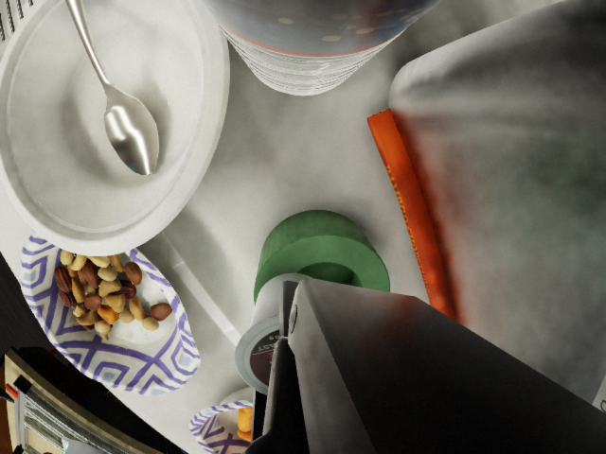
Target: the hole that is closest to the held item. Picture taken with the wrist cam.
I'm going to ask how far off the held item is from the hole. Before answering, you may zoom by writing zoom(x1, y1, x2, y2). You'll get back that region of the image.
zoom(170, 200, 390, 420)
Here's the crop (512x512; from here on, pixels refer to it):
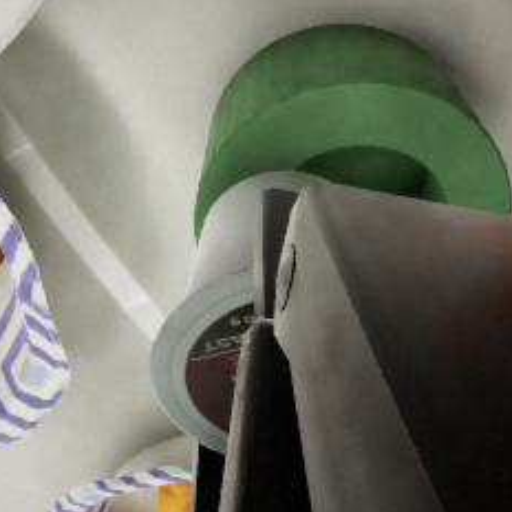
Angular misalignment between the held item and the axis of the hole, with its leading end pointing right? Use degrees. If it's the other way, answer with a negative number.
-2
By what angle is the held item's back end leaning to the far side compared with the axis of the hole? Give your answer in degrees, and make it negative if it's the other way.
1
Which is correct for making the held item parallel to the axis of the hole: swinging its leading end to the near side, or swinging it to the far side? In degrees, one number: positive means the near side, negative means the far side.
-1
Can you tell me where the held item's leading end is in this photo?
(282, 238)
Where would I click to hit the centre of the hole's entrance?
(356, 231)
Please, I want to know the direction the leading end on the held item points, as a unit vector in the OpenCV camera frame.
[-0.09, -0.33, 0.94]
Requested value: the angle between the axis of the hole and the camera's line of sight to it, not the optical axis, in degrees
34
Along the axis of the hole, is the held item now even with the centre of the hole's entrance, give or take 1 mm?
Yes
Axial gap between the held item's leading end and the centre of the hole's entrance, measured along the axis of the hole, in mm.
0.8 mm
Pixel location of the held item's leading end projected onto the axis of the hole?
(357, 233)
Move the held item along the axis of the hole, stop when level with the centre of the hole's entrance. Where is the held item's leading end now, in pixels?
(282, 236)
